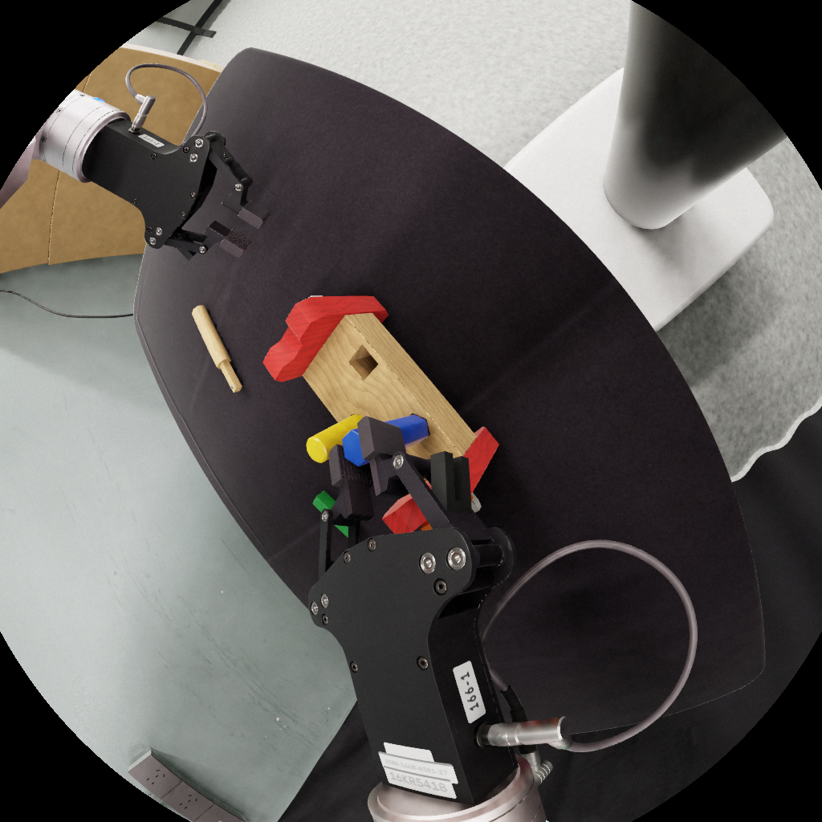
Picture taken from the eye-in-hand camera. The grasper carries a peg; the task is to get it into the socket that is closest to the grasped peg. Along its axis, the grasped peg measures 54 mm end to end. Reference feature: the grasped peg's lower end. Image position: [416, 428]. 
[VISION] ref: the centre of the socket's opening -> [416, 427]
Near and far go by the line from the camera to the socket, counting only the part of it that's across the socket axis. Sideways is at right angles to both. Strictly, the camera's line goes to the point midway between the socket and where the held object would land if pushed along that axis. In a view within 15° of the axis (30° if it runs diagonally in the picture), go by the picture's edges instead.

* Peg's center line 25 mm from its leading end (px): [392, 436]
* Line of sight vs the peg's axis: 32°
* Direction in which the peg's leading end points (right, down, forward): [0.52, -0.11, 0.85]
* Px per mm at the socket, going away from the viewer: 1.4
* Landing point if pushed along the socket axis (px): [418, 427]
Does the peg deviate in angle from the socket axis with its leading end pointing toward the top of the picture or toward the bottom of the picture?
Down
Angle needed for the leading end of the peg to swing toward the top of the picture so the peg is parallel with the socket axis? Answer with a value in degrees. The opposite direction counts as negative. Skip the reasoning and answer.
11
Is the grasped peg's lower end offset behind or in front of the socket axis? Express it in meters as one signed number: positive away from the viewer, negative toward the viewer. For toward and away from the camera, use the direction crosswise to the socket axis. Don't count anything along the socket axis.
-0.001
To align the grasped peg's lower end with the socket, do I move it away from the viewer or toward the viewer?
Away
